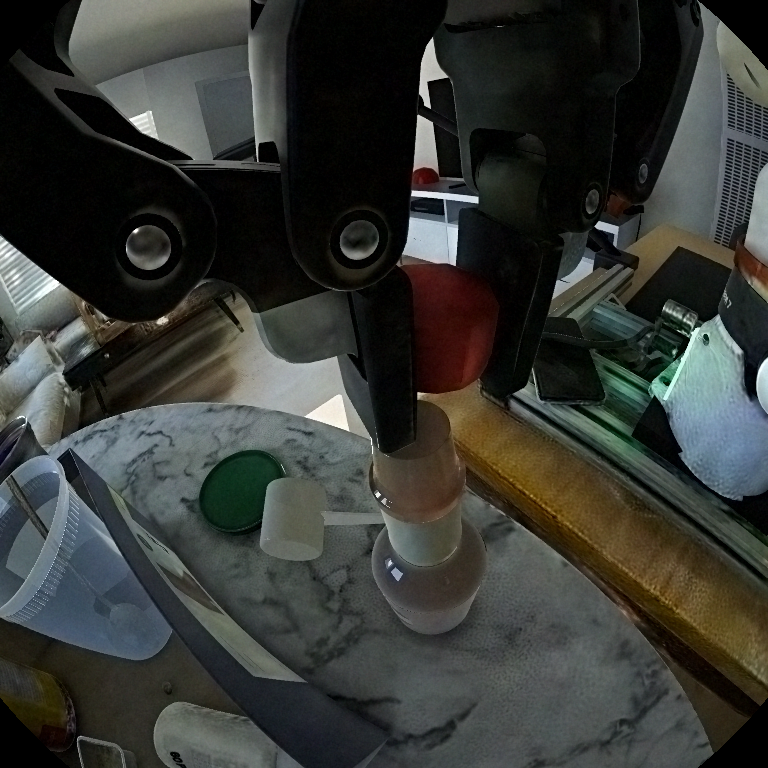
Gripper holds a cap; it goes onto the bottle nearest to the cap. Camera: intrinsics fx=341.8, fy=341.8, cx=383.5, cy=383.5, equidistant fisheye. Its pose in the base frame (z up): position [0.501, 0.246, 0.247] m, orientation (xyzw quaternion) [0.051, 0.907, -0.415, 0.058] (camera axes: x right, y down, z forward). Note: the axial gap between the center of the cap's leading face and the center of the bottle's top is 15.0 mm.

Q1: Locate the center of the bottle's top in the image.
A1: (409, 427)
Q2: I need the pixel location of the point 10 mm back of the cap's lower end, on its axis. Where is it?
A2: (431, 311)
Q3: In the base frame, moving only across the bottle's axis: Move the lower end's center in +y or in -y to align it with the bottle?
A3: +y
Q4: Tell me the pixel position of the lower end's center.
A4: (430, 350)
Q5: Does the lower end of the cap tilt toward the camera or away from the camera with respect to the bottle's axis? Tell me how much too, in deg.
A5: Away, 5°
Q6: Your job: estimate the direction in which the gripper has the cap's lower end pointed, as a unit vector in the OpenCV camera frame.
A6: [0.07, 0.69, 0.72]
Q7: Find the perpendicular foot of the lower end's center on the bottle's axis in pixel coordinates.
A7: (402, 375)
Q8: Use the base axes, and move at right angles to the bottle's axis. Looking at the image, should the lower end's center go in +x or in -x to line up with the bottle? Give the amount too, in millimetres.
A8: +x, 7 mm
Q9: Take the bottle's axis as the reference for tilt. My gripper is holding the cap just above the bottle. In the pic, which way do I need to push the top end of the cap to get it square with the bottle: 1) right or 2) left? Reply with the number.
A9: 2
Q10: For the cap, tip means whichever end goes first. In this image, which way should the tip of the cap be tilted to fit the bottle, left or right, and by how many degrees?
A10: Right, 5 degrees
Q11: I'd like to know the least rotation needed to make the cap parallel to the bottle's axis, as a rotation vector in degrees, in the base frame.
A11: [5, 4, 0]
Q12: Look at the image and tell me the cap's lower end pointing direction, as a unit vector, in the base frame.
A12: [0.08, -0.09, -0.99]
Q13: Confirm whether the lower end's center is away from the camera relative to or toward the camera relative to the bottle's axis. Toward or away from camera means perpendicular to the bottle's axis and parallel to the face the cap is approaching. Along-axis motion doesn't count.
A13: Away
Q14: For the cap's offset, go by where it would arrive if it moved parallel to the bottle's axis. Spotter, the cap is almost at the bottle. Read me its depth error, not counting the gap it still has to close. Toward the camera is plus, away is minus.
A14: -7 mm
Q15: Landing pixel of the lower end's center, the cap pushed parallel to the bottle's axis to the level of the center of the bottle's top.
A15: (434, 401)
